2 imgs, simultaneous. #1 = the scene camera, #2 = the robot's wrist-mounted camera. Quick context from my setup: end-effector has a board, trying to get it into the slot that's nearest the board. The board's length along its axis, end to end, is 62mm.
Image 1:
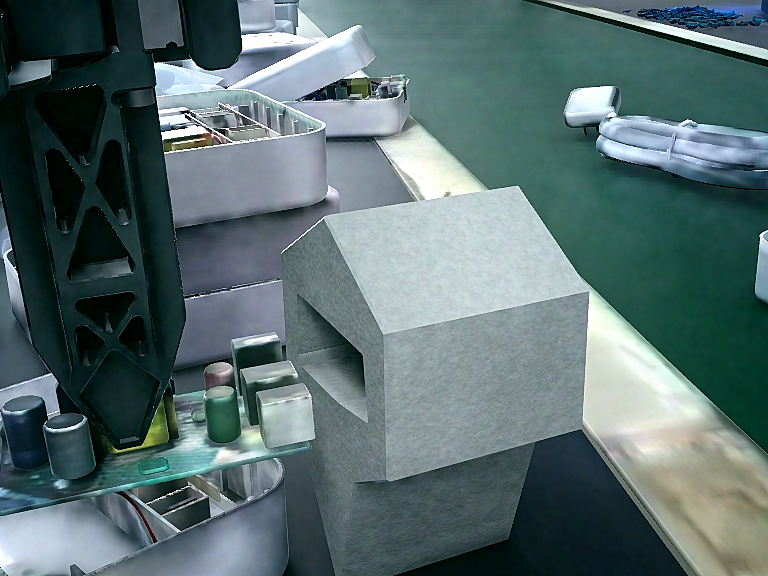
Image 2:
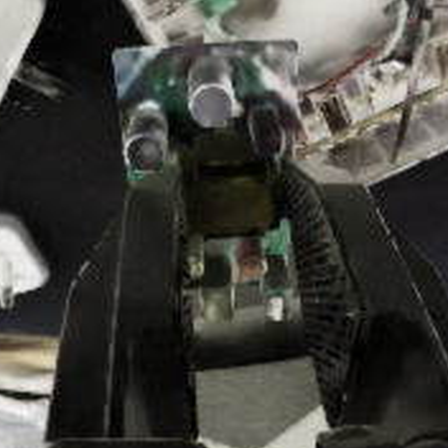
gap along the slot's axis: 9 mm
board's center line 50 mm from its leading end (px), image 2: [210, 114]
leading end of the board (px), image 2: [217, 304]
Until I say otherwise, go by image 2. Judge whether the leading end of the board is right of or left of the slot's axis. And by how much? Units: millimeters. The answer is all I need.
left, 3 mm
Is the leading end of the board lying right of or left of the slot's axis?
left
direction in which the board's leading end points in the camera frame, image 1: [0.95, -0.16, 0.25]
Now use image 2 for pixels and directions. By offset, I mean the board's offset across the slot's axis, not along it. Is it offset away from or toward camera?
Away
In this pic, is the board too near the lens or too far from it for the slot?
Too far
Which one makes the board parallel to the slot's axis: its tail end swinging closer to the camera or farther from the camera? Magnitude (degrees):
closer, 2°
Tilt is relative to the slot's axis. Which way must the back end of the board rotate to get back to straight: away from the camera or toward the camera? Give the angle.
Toward the camera, 2°
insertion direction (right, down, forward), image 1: [0.90, -0.17, 0.41]
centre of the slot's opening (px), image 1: [329, 358]
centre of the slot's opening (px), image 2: [238, 337]
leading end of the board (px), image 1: [296, 389]
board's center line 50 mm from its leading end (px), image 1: [58, 435]
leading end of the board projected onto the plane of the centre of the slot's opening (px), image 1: [336, 380]
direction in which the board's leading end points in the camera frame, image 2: [0.04, 0.86, 0.51]
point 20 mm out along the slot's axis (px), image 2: [225, 285]
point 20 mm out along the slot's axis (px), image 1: [243, 376]
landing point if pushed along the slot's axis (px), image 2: [223, 328]
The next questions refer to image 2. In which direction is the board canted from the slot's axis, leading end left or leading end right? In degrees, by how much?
left, 9°
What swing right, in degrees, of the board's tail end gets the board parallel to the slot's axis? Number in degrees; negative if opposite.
-9
